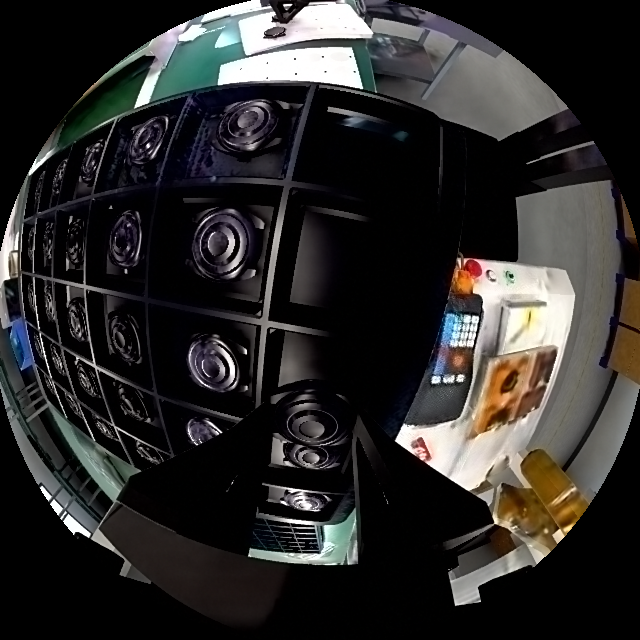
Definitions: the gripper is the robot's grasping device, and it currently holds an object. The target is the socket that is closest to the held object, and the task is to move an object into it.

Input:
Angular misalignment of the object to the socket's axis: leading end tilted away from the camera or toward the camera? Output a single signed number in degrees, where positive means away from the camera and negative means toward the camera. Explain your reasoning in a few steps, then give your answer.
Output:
If it were straight, the object would be seen about 38° from end-on
It's seen about 44° from end-on
Its rear end leans 44 - 38 = 6° away from the camera, so its leading end points toward the camera
Answer: -6
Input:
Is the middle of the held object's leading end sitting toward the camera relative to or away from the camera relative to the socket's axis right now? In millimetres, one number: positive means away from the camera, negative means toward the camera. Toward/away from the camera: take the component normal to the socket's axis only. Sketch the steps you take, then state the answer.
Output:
Leading end at (313, 410), socket at (328, 394)
Gap along the axis ≈ 9.4 mm
Pushed straight in, it lands at (314, 399)
Its miss has a component of 5.0 px away from the camera
Scale that way ≈ 1.57 px/mm
Offset = 5.0 / 1.57 = 3.2 mm
Answer: 3.2
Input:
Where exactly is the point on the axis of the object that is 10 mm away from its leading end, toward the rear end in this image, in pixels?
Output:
(312, 425)
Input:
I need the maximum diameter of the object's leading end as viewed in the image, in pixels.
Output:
82
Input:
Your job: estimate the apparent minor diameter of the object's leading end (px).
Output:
58
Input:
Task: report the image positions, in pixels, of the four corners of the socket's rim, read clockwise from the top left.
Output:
(267, 327), (407, 350), (374, 440), (260, 425)
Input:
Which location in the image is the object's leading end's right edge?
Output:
(355, 410)
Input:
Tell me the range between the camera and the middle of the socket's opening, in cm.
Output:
11.7 cm
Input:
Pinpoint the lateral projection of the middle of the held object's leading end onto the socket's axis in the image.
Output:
(328, 405)
